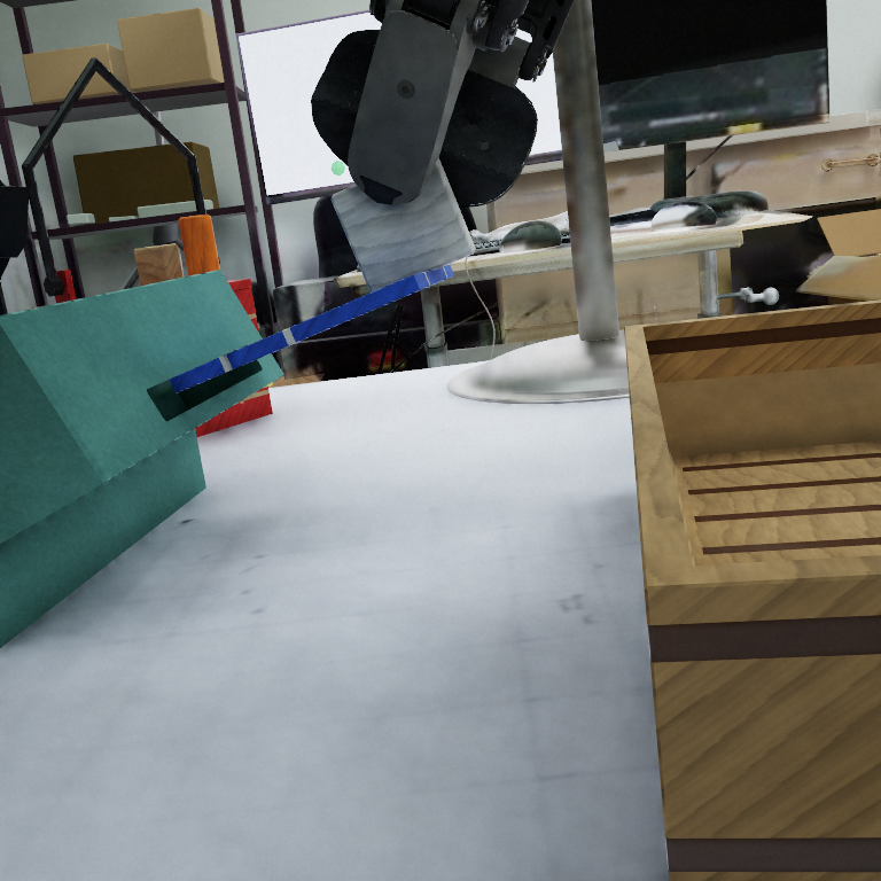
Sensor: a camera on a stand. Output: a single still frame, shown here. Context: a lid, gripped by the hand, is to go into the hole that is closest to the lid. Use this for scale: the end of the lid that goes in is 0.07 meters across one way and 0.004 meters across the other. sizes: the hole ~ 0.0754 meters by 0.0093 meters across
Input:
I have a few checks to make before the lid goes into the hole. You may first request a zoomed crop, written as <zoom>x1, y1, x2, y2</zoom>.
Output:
<zoom>60, 60, 590, 590</zoom>
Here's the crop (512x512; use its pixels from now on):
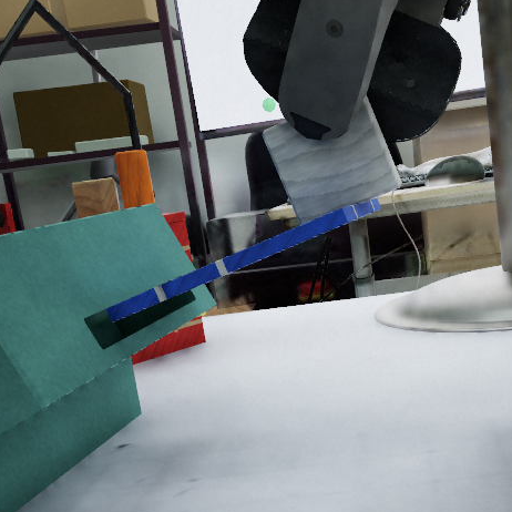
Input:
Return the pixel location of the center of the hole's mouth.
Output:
[147, 307]
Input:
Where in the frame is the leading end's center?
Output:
[153, 298]
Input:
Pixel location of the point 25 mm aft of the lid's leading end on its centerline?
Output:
[228, 265]
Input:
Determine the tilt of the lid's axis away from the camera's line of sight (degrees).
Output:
68.2°
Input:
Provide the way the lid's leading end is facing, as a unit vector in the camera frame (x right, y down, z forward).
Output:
[-0.91, 0.35, 0.20]
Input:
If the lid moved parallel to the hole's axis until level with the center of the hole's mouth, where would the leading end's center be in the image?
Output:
[143, 303]
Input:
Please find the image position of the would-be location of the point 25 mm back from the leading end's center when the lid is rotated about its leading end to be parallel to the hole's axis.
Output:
[222, 256]
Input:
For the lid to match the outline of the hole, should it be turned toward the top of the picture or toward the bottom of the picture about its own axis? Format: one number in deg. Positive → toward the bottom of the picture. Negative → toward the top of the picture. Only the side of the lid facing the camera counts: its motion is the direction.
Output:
1.3
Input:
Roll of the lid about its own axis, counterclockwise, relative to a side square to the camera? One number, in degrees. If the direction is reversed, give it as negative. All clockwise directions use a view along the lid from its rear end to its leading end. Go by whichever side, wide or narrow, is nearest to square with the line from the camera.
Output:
-0.5
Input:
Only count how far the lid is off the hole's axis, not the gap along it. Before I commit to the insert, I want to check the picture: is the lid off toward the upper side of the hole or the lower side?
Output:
It's off toward the upper side in the picture.
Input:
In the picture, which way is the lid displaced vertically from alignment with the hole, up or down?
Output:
Up
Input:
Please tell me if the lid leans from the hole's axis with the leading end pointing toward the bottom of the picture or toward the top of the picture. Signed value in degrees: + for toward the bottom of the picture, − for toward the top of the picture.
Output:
-7.4
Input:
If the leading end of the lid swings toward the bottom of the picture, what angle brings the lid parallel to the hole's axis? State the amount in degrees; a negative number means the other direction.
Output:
7.4
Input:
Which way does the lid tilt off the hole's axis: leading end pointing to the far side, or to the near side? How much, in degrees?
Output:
near side, 1.4°
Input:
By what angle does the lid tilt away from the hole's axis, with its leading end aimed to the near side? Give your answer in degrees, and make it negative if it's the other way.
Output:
1.4
